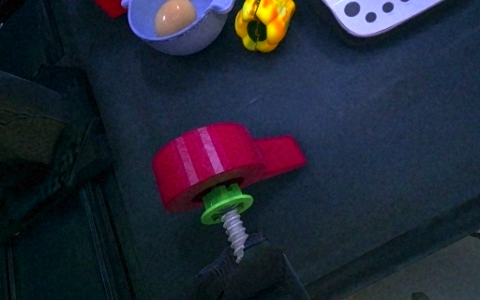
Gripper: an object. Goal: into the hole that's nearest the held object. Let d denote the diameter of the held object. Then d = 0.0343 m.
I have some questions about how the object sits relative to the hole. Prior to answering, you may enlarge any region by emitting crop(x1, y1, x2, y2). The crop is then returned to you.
crop(170, 140, 310, 280)
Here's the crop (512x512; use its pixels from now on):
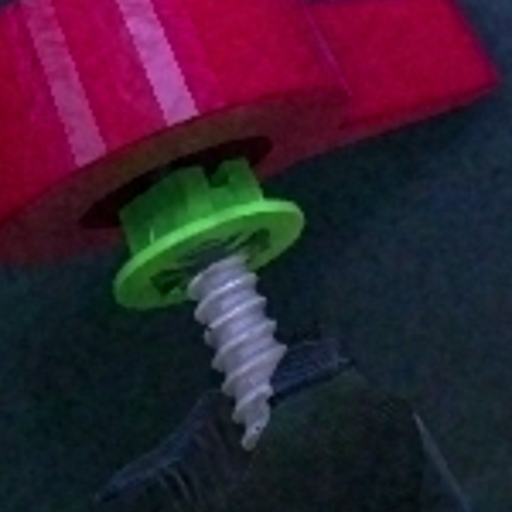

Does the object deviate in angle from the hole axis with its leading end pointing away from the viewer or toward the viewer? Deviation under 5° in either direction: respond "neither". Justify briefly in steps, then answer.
If it were straight, the object would be seen about 79° from end-on
It's seen about 68° from end-on
Its tail end leans 79 - 68 = 11° toward the viewer, so its leading end points away from the viewer
Final answer: away

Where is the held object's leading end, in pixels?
[188, 196]

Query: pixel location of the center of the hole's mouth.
[180, 184]

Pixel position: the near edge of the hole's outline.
[170, 161]

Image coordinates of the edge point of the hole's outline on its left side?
[81, 226]

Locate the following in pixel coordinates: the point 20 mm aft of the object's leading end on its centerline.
[229, 302]

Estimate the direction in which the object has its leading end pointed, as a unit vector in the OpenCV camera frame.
[-0.39, -0.77, 0.50]

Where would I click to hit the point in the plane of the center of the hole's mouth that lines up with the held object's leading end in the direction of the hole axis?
[182, 181]

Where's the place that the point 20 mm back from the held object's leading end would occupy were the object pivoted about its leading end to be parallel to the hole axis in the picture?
[231, 304]

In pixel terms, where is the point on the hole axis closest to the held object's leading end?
[185, 199]
